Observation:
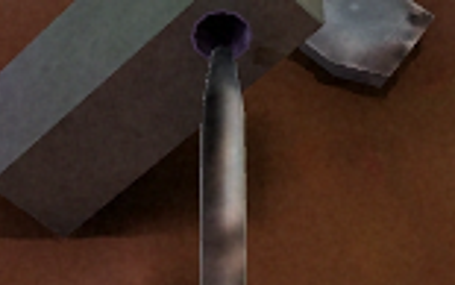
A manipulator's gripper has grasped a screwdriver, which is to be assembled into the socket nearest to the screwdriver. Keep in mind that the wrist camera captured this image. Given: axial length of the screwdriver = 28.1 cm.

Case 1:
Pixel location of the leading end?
[222, 53]
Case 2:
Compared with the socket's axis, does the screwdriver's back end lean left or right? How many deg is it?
0°
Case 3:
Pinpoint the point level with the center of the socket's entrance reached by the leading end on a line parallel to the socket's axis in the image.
[221, 38]
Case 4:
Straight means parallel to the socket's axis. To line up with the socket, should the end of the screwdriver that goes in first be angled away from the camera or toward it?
away
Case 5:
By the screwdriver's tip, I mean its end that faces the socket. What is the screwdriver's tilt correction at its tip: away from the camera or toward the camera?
The tip needs 5° away from the camera.
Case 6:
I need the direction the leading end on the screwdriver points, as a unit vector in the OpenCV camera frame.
[-0.02, -0.84, 0.55]
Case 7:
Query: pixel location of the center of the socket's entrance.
[221, 36]
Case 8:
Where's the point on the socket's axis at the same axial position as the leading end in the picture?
[221, 51]
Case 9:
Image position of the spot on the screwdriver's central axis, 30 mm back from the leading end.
[227, 207]
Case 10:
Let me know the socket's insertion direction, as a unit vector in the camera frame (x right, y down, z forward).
[-0.01, -0.78, 0.62]
